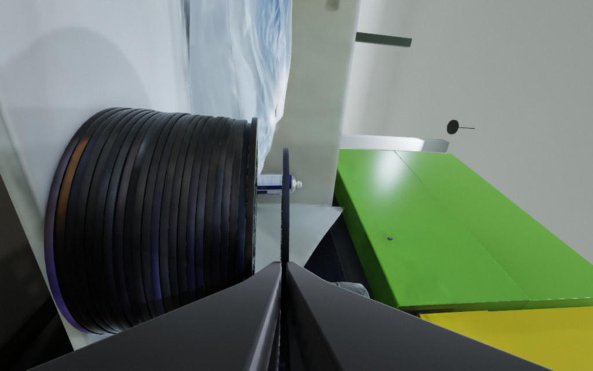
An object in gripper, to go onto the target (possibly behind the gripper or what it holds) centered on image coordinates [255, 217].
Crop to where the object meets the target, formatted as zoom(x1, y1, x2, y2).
zoom(90, 1, 460, 371)
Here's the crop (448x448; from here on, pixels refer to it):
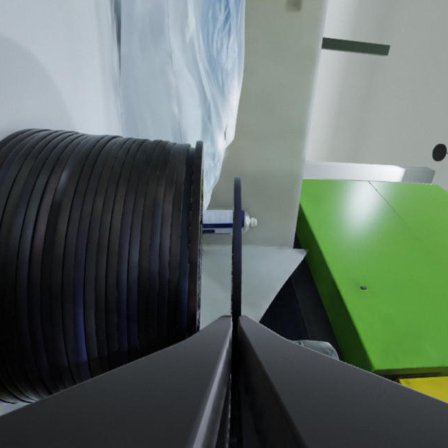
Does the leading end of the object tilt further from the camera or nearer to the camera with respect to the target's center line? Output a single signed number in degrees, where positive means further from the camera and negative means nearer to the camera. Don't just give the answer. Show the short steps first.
If it were straight, the object would be seen about 95° from end-on
It's seen about 90° from end-on
Its tail end leans 95 - 90 = 5° nearer to the camera, so its leading end points further from the camera
Final answer: 5
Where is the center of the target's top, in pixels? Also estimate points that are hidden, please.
(200, 261)
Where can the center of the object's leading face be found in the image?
(231, 296)
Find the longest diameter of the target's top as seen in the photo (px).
254 px
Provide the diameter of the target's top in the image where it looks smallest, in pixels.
4 px
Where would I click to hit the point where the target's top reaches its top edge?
(203, 150)
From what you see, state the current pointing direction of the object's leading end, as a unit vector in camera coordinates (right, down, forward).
[-1.00, -0.02, -0.06]
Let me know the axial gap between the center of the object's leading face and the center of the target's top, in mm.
13.2 mm
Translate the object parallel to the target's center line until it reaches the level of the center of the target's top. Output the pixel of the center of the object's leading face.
(199, 297)
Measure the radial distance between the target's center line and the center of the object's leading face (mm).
14.8 mm
